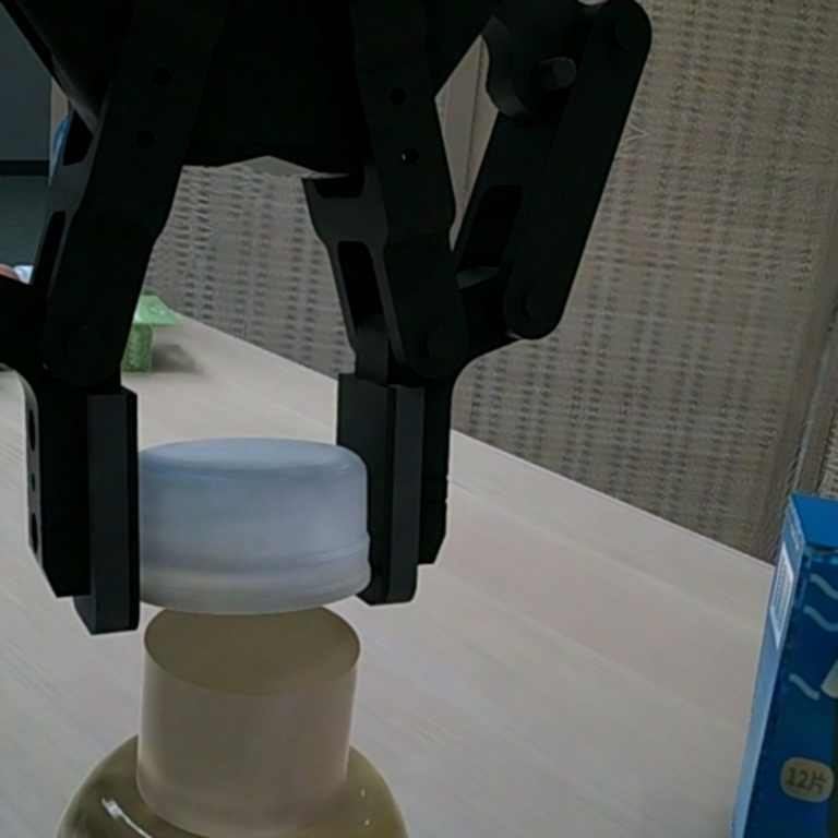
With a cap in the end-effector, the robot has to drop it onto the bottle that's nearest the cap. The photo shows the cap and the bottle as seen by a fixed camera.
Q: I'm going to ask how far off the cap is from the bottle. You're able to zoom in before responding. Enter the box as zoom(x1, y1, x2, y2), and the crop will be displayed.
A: zoom(30, 370, 440, 780)
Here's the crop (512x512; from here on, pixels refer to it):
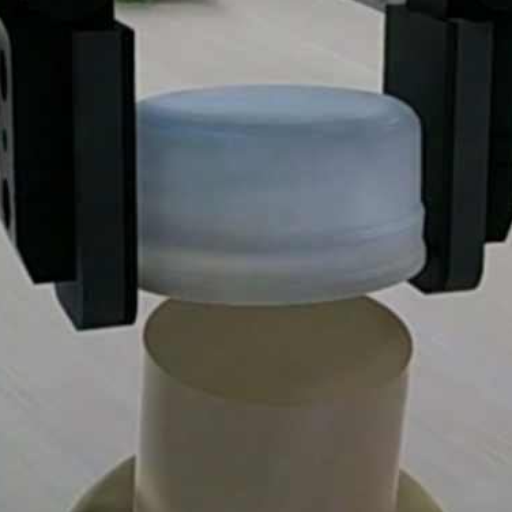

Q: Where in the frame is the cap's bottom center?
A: (270, 261)

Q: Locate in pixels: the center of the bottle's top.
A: (279, 335)

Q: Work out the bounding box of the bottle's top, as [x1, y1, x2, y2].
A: [143, 274, 413, 406]

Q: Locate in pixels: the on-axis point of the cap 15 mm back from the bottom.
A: (270, 150)

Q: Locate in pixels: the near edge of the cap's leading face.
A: (263, 306)

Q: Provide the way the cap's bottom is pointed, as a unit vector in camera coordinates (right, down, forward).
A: [-0.02, 0.99, 0.13]

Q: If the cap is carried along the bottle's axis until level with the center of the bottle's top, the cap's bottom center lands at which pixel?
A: (266, 315)

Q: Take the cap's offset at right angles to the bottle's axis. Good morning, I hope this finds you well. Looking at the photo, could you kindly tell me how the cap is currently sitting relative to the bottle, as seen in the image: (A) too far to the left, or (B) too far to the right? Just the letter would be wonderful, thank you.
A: A

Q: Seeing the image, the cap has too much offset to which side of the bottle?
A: The left

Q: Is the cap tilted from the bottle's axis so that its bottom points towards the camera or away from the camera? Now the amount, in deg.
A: 11.0 deg towards

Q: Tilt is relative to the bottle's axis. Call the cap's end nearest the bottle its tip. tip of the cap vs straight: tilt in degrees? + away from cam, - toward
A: -11.0°

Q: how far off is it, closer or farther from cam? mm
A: farther, 5.2 mm

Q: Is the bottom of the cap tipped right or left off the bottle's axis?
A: right

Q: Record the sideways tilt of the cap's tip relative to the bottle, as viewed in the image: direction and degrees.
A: Right, 4.7°
